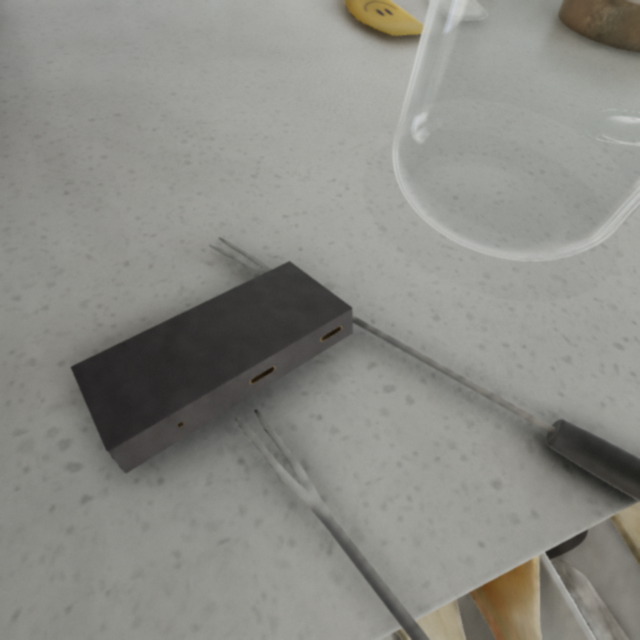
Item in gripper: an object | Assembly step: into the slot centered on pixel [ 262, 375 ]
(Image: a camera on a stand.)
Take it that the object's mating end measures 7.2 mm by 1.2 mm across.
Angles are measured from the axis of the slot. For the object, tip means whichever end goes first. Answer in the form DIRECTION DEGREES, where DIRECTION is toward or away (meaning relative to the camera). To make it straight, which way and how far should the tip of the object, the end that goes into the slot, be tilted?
away 2

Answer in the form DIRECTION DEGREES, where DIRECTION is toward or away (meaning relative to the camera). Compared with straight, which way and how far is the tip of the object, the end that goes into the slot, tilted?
toward 2

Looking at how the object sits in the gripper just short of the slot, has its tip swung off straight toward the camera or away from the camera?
Its tip has swung 2° toward the camera.

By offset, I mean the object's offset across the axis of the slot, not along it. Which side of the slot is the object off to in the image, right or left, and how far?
Left, 10.2 mm

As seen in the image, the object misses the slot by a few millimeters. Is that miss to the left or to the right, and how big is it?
To the left, 10.2 mm

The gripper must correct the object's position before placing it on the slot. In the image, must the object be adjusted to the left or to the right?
To the right

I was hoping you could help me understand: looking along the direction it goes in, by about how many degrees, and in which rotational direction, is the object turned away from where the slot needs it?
17° clockwise
